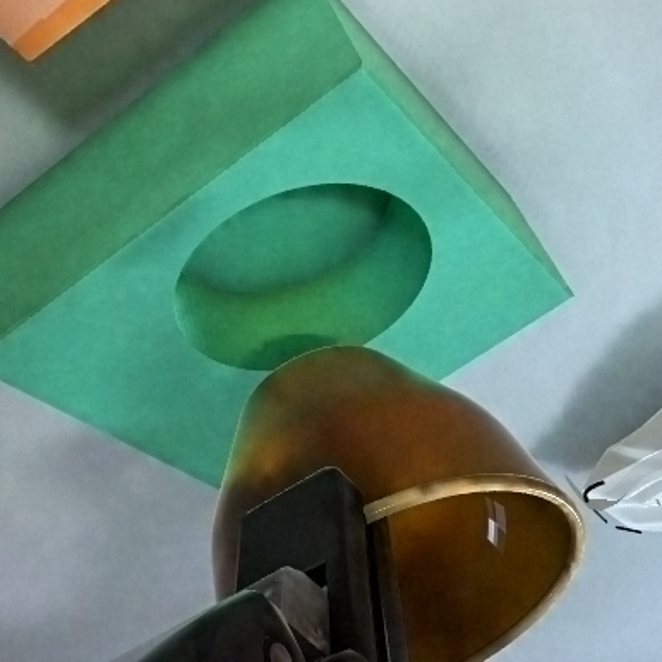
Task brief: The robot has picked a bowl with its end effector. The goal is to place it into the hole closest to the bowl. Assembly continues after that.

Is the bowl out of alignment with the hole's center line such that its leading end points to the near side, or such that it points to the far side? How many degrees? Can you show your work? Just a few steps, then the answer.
If it were straight, the bowl would be seen about 56° from end-on
It's seen about 54° from end-on
Its back end leans 56 - 54 = 2° to the near side, so its leading end points to the far side
Answer: 2° to the far side
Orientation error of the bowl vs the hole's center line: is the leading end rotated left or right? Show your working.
Leading end at [317, 400]
50 mm back along its center line: [410, 605]
If it were straight, that would be at [390, 617]
The difference has a component of 22.2 px right
At about 5.38 px/mm, that's 22.2 / 5.38 = 4.1 mm
Its back end leans asin(4.1 / 50) = 5° that way, so its leading end points left
Answer: left
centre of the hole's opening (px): [305, 284]
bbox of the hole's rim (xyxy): [174, 183, 431, 370]
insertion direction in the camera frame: [-0.22, -0.63, 0.74]
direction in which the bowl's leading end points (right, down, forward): [-0.29, -0.58, 0.76]
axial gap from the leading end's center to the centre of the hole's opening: 33.5 mm
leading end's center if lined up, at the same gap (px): [345, 392]
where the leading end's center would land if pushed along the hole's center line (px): [280, 291]
